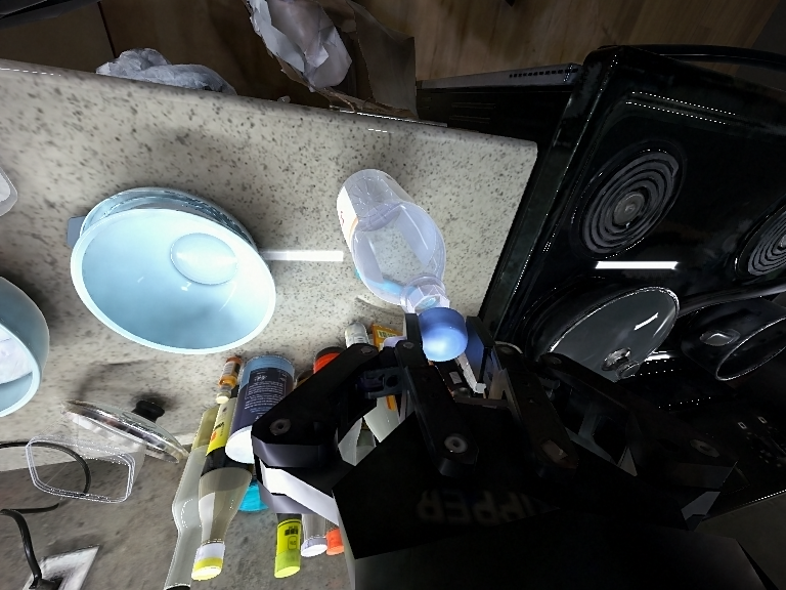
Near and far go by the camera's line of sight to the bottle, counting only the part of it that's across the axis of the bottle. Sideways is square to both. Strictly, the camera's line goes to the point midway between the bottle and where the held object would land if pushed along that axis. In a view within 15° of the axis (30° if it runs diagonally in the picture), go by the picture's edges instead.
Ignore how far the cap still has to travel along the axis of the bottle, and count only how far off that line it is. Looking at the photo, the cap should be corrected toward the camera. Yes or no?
Yes
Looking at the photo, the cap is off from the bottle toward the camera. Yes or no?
No
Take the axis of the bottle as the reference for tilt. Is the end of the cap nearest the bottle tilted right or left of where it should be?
right
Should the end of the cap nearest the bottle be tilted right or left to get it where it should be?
left
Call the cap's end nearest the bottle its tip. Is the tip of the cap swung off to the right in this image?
Yes.
